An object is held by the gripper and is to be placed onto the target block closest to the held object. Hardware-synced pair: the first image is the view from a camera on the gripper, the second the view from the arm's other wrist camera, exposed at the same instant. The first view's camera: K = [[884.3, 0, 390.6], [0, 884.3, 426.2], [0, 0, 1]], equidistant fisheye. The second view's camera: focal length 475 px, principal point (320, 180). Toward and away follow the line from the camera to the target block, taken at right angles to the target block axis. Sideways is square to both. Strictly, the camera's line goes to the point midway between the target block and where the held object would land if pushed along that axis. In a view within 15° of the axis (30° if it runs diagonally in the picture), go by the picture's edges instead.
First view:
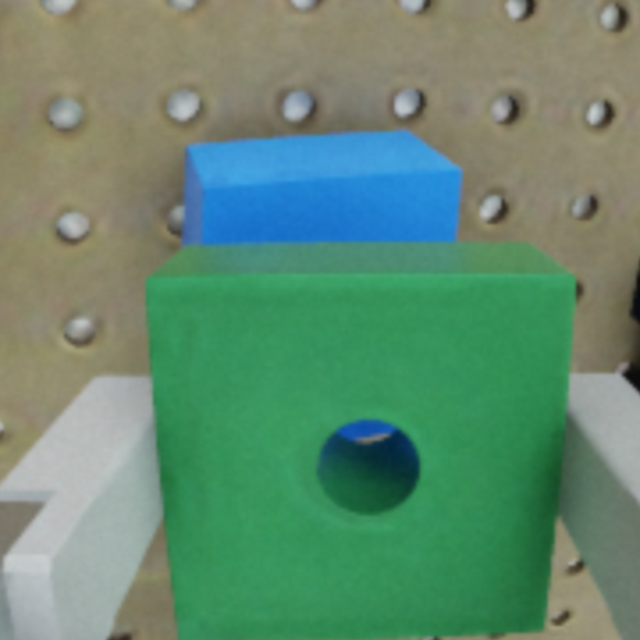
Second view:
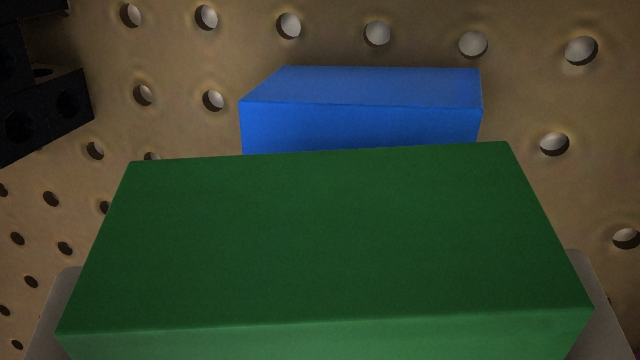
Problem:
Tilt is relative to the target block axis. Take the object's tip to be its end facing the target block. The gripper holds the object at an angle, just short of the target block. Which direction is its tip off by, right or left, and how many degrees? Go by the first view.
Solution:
Right, 8 degrees
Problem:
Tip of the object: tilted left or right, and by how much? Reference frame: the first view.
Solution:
Right by 8°
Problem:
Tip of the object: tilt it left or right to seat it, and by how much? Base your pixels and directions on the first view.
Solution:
Left by 8°
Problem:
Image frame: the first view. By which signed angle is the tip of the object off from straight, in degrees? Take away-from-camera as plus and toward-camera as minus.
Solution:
+19°
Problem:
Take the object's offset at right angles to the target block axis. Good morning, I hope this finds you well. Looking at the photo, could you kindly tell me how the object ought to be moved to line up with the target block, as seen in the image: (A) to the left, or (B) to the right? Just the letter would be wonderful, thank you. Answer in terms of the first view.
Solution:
B
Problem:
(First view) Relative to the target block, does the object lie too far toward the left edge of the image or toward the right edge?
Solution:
It lies too far toward the left edge.
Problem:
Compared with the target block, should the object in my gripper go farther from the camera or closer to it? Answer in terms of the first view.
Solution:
It should go closer to the camera.
